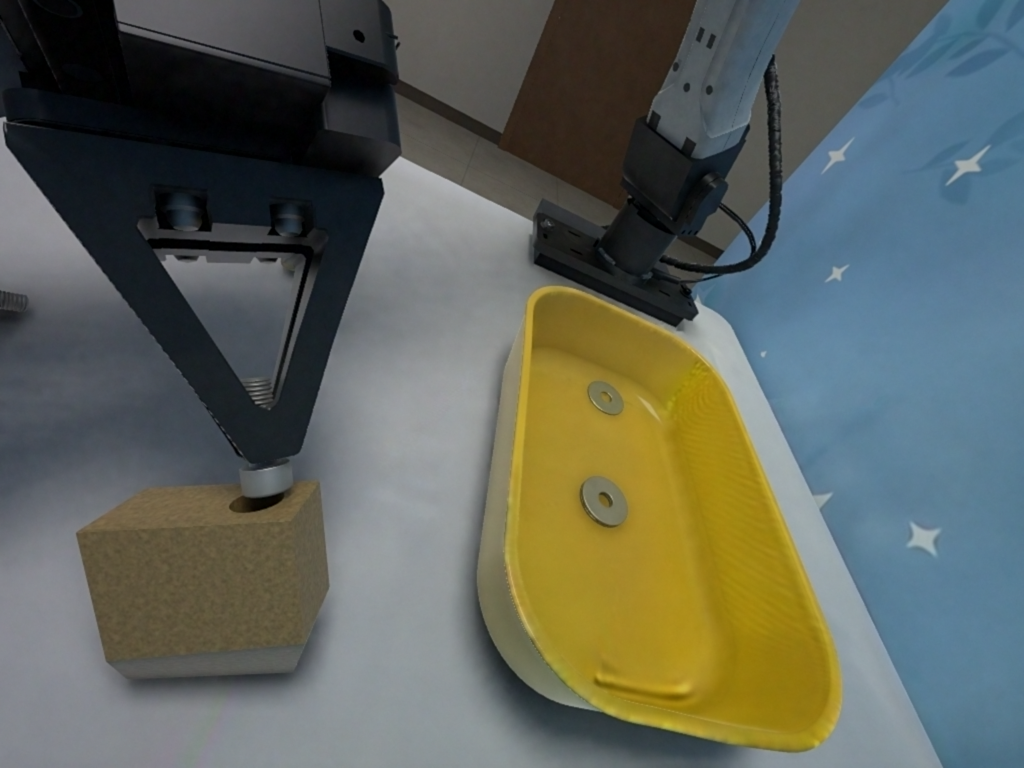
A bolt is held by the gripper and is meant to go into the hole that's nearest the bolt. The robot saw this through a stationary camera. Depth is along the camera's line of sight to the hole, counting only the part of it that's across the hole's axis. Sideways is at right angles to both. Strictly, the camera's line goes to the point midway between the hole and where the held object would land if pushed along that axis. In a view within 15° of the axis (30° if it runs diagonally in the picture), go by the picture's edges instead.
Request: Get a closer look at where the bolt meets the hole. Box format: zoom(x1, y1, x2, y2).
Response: zoom(170, 330, 380, 540)
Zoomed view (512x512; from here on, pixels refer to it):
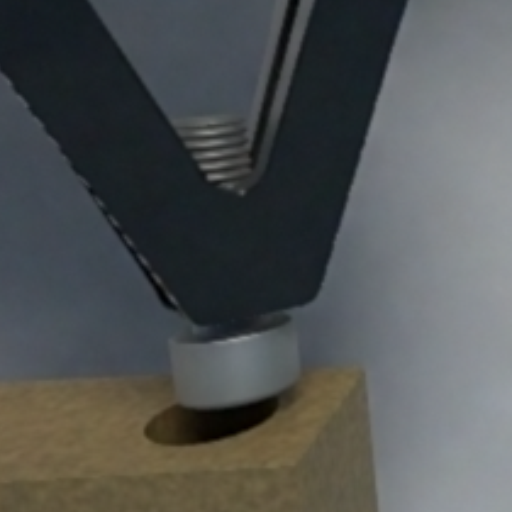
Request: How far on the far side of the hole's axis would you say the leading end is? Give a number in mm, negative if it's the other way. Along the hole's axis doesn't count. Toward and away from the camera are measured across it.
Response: 0.2
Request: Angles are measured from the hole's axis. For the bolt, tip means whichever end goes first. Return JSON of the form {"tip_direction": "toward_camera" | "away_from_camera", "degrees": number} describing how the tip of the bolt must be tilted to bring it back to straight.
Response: {"tip_direction": "away_from_camera", "degrees": 8}
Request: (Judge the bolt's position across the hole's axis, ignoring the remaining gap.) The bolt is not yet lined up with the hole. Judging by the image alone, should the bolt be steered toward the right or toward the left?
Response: Toward the left
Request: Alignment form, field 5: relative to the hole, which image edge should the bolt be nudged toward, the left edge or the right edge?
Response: Left edge
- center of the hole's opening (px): (213, 416)
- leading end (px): (240, 391)
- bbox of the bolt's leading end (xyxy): [176, 373, 301, 411]
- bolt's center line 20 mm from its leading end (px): (220, 227)
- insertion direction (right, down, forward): [-0.01, 0.98, 0.21]
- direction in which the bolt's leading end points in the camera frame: [0.07, 0.99, 0.09]
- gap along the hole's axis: 2.3 mm
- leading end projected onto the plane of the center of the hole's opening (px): (242, 409)
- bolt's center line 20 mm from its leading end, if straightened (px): (220, 231)
